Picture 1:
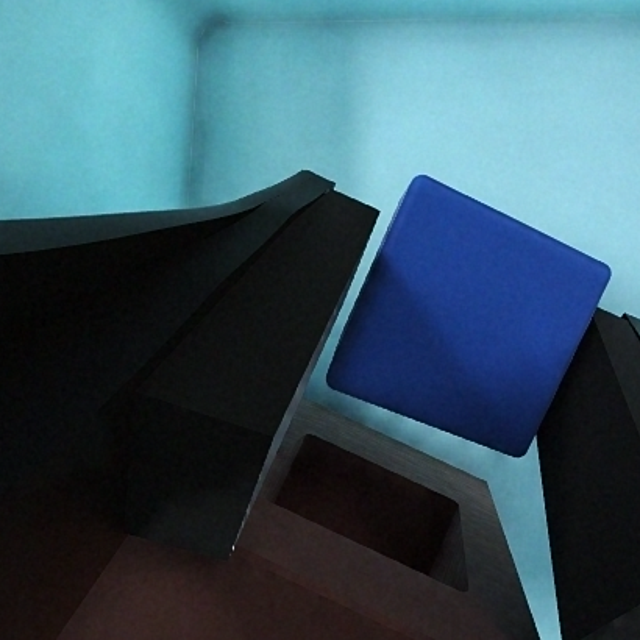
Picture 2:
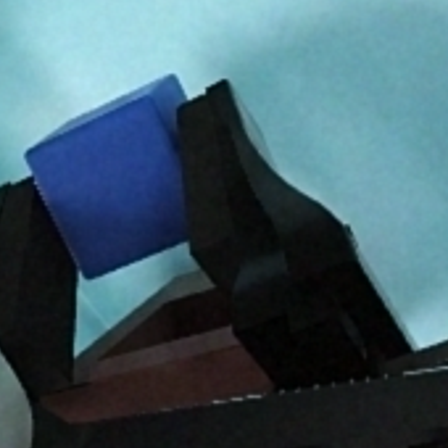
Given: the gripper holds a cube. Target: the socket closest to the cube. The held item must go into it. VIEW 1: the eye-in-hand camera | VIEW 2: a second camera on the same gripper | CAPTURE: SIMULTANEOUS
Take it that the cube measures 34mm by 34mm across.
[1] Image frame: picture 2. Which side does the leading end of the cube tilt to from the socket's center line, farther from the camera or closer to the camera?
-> farther

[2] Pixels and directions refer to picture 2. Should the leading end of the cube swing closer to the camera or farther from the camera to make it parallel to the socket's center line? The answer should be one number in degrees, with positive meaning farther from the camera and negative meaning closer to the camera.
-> -8

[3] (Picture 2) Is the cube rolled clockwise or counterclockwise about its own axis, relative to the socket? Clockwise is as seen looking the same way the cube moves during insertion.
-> counterclockwise

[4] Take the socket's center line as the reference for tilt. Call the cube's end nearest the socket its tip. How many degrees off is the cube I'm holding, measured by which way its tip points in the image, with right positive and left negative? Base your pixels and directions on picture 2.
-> 4°

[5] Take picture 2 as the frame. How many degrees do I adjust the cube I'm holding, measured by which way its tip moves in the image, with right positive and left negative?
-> -4°
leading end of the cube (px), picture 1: [417, 391]
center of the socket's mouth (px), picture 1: [370, 495]
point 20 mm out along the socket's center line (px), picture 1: [415, 394]
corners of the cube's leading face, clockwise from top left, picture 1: [339, 337], [477, 392], [525, 465], [320, 388]
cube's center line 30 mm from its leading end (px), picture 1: [484, 244]
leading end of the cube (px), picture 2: [162, 232]
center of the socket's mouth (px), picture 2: [194, 312]
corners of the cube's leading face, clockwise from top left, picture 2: [120, 232], [231, 185], [215, 232], [84, 285]
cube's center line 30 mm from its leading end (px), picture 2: [109, 123]
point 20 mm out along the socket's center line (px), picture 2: [163, 235]
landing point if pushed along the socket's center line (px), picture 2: [194, 312]
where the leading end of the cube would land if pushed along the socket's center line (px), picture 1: [370, 495]

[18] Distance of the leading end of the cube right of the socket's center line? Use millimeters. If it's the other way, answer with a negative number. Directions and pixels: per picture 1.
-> 0.1
